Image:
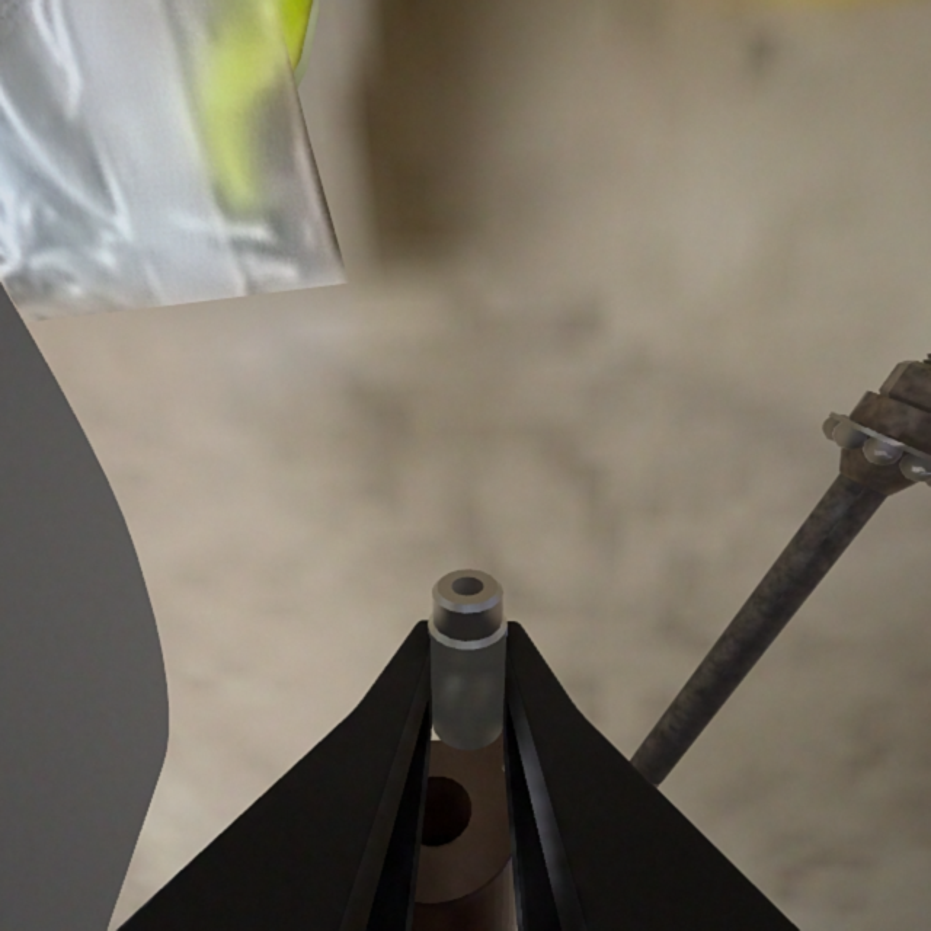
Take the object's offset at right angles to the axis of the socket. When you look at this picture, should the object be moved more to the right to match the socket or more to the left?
left
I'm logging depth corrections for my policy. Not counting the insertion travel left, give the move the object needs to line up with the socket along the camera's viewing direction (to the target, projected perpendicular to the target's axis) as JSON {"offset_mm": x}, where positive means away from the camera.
{"offset_mm": 4}
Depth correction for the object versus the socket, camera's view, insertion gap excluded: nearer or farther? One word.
farther
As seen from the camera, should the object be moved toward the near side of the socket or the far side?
far
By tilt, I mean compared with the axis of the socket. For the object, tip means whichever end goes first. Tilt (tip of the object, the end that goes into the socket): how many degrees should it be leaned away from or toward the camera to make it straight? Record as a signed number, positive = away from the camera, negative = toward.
-2°
